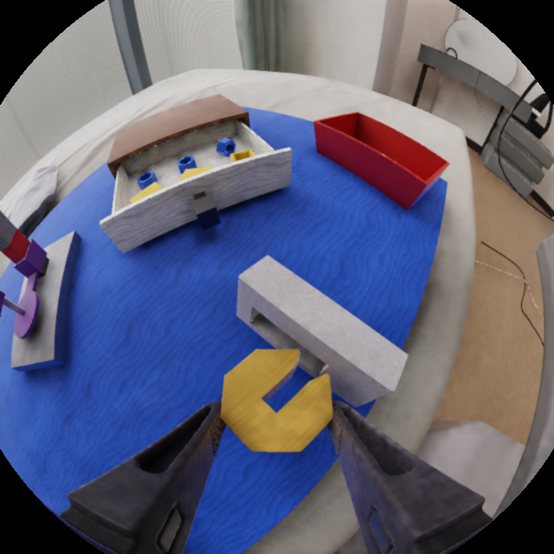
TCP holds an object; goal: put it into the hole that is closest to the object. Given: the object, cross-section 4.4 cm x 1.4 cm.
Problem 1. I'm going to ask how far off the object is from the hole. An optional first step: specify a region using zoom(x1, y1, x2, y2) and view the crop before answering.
zoom(170, 280, 420, 530)
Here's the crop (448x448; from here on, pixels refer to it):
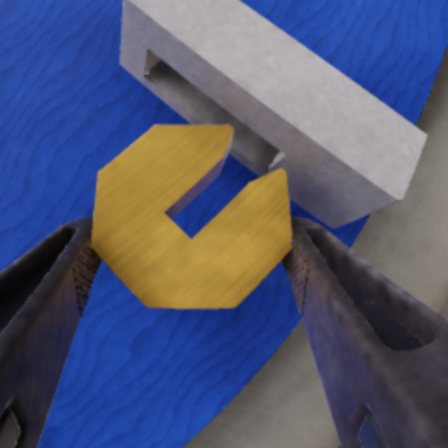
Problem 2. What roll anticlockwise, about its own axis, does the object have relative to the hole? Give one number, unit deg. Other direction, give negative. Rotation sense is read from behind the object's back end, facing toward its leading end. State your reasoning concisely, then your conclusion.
Across its leading end, its midline runs from [223, 130] to [286, 183]
Matched to the hole, that would run from [224, 128] to [284, 184]
So it's rolled about 8° anticlockwise
Answer: 8
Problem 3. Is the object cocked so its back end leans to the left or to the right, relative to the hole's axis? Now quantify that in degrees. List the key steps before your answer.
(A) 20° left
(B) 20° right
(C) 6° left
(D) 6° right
Leading end at [254, 156]
30 mm back along its center line: [167, 240]
If it were straight, that would be at [179, 248]
The difference has a component of 12.8 px to the left
At about 4.31 px/mm, that's 12.8 / 4.31 = 3.0 mm
Its back end leans asin(3.0 / 30) = 6° that way, so its leading end points to the right
Answer: C
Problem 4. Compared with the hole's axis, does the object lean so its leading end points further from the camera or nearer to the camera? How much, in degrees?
8° nearer
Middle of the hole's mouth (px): [208, 113]
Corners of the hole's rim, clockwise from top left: [147, 47], [285, 154], [265, 172], [143, 76]
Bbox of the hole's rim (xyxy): [143, 47, 285, 172]
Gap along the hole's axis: 3.3 mm
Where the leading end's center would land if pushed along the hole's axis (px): [261, 147]
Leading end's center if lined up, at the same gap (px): [200, 121]
